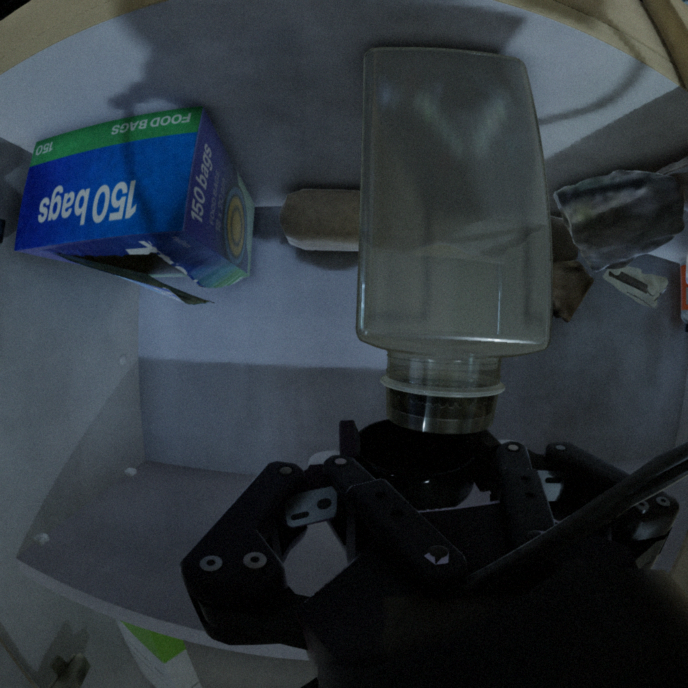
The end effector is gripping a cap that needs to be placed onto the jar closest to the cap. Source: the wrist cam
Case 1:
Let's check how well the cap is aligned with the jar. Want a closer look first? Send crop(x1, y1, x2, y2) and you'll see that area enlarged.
crop(290, 330, 560, 600)
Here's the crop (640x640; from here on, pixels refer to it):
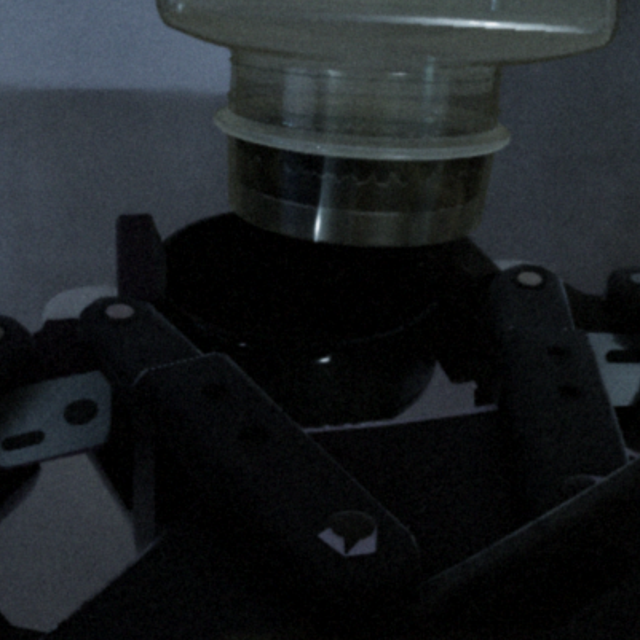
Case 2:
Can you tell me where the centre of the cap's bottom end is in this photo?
(299, 265)
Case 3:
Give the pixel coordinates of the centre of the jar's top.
(355, 208)
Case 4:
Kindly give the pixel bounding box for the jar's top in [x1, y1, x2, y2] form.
[228, 178, 481, 247]
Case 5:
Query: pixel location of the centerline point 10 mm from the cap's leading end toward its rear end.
(295, 312)
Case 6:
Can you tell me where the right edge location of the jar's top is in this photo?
(481, 215)
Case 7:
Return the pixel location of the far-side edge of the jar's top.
(354, 179)
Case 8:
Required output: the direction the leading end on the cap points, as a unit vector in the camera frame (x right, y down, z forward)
[-0.01, -0.98, -0.20]
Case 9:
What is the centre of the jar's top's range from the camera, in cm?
16.1 cm
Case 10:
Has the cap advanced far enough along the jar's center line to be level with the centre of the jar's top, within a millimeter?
No
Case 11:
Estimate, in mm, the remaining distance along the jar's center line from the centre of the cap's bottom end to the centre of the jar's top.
8.6 mm
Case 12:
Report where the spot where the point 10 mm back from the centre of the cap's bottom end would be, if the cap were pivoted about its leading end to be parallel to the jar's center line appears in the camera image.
(294, 316)
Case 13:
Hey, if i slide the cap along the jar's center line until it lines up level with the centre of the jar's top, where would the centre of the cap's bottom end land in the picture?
(303, 220)
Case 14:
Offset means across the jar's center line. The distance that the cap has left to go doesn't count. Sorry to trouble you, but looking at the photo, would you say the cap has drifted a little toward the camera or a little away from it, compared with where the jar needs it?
toward
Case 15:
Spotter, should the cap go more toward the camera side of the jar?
No
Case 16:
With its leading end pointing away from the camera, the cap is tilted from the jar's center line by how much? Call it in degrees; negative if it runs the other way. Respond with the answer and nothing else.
-9
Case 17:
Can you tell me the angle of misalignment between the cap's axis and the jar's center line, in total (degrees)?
9
